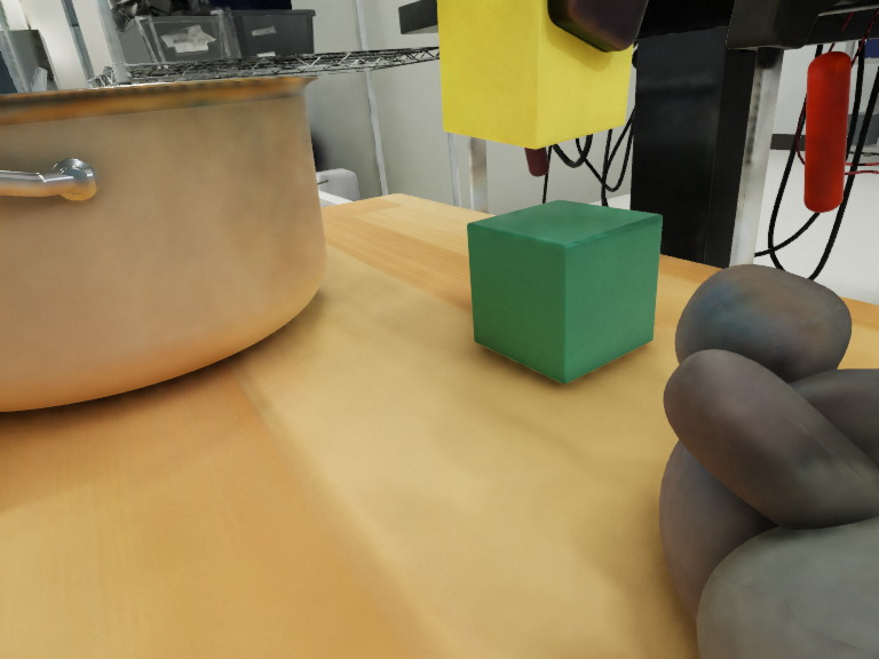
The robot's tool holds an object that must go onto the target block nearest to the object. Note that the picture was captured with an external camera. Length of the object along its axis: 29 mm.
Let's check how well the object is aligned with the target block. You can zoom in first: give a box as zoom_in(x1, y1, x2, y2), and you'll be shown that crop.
zoom_in(370, 0, 770, 400)
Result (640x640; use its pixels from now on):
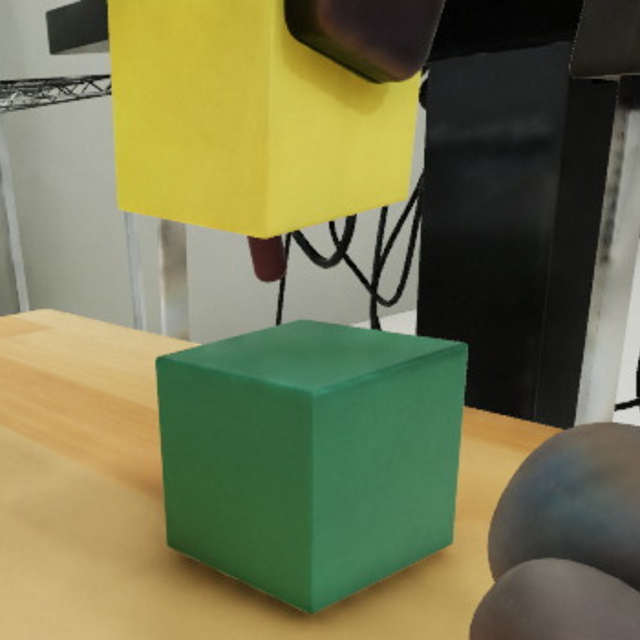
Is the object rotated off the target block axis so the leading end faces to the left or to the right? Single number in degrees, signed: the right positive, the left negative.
-3
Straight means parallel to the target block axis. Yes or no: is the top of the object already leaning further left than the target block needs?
no
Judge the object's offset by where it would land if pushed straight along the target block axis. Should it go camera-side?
Yes.
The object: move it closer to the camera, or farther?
Closer
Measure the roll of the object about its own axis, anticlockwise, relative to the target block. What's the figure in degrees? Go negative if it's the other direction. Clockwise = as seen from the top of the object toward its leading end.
+2
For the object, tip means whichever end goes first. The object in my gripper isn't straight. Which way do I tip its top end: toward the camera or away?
Away from the camera.
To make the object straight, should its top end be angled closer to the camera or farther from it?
It should be angled farther from the camera.
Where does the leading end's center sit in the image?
[259, 205]
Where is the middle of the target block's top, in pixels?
[306, 349]
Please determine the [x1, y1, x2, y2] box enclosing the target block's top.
[151, 317, 472, 393]
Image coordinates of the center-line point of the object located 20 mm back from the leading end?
[264, 45]
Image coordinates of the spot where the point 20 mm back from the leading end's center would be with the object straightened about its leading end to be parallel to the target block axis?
[257, 45]
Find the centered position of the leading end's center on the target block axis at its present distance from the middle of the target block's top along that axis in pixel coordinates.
[307, 212]
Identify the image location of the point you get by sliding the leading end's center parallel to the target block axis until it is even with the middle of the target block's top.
[261, 328]
